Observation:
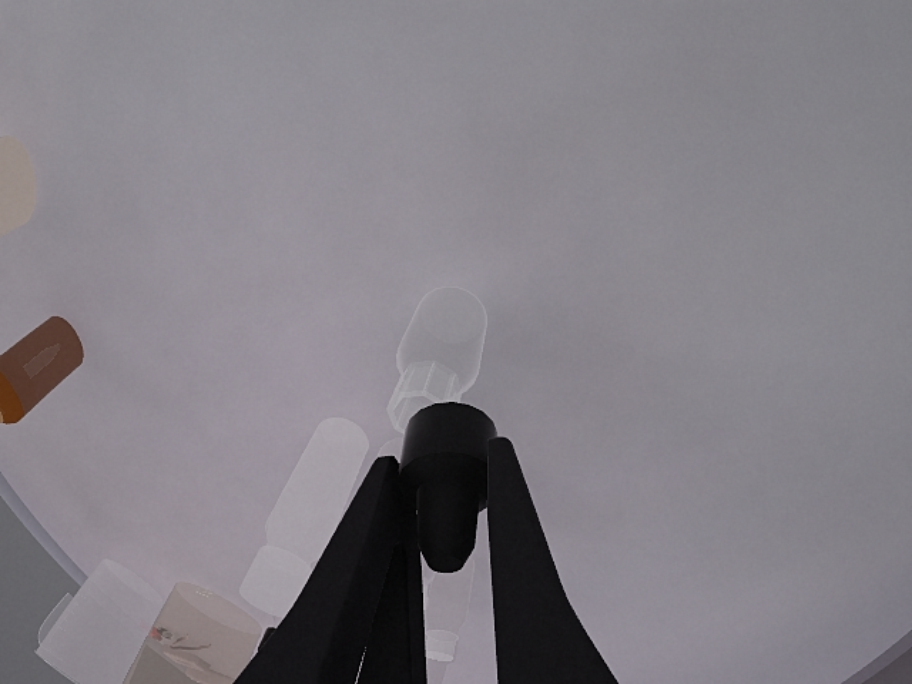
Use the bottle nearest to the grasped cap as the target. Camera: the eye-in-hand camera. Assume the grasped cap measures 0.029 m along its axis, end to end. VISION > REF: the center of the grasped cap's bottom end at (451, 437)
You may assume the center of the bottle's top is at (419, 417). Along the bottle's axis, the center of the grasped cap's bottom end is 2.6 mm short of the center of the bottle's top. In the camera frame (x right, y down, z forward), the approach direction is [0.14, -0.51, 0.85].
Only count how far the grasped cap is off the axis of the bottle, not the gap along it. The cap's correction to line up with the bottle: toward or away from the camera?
Toward

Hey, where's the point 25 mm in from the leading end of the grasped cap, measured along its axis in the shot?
(444, 543)

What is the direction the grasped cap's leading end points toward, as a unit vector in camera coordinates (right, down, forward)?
[0.04, -0.53, 0.85]

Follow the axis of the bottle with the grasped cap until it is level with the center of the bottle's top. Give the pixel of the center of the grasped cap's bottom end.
(453, 428)
